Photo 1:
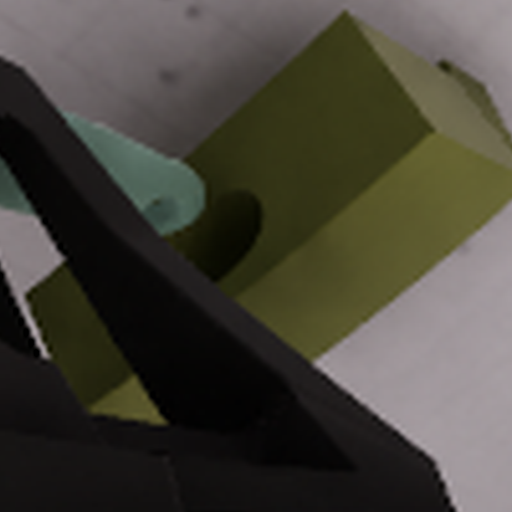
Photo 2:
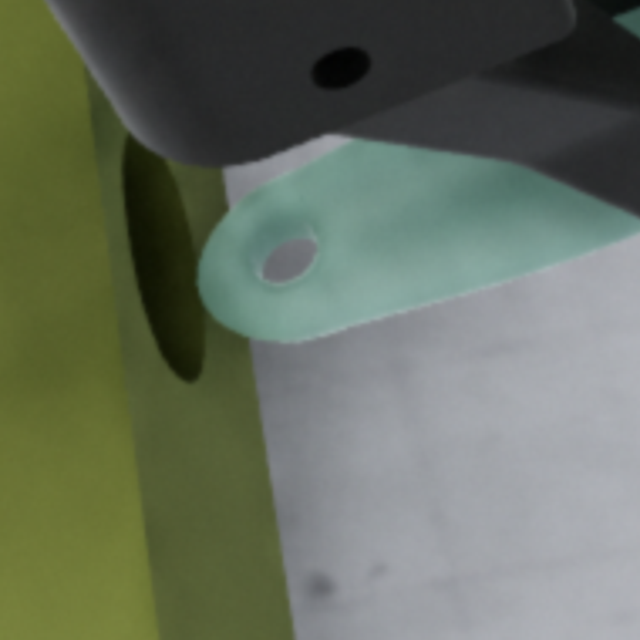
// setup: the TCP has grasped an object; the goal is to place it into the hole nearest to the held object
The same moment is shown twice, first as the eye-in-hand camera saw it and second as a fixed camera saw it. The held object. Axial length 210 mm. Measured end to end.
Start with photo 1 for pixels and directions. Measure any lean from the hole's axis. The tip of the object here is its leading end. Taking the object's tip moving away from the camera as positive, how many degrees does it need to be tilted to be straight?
12°

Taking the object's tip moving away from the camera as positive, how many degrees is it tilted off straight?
-12°

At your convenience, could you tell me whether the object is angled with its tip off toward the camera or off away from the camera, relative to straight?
Toward

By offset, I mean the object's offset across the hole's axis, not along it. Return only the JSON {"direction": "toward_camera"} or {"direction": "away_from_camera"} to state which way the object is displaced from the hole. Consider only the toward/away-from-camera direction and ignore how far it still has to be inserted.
{"direction": "away_from_camera"}

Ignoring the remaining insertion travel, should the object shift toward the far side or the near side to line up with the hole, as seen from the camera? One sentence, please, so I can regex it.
It should shift toward the near side.

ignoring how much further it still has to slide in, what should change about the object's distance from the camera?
make it closer

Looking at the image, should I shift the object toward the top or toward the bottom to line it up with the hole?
Shift it toward the bottom of the image.
